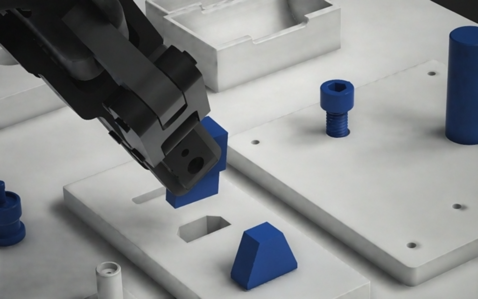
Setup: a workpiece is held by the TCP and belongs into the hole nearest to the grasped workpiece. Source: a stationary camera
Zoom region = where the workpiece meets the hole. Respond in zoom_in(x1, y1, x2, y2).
zoom_in(90, 149, 240, 299)
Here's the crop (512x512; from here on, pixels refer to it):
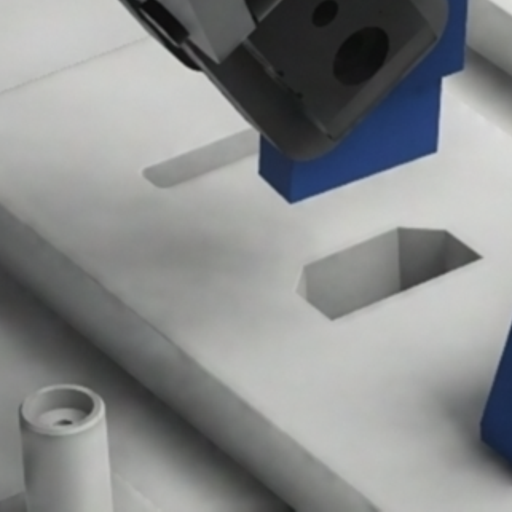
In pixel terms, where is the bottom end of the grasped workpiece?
(339, 154)
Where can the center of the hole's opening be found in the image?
(379, 266)
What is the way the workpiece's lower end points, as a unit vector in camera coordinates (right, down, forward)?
[-0.06, 0.83, 0.56]
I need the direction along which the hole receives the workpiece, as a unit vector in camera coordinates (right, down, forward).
[0.03, 0.86, 0.50]
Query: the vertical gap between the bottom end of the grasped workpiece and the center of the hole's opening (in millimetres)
16 mm
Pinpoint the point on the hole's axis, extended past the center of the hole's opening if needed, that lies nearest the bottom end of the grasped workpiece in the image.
(373, 131)
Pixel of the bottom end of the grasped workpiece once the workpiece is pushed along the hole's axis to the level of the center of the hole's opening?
(346, 289)
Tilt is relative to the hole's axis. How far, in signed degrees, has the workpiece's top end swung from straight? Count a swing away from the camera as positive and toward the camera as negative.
-4.2°
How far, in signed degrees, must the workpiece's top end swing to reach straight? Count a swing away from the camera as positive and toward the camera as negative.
+4.2°
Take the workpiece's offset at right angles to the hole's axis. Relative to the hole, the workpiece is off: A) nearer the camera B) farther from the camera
A
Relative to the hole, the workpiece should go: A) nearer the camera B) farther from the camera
B
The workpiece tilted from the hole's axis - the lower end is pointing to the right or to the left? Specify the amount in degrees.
Left, 4.6°
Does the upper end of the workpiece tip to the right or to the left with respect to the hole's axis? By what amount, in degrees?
Right, 4.6°
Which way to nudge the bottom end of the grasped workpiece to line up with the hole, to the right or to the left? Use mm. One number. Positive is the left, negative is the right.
-4
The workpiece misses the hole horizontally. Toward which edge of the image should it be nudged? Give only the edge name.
right
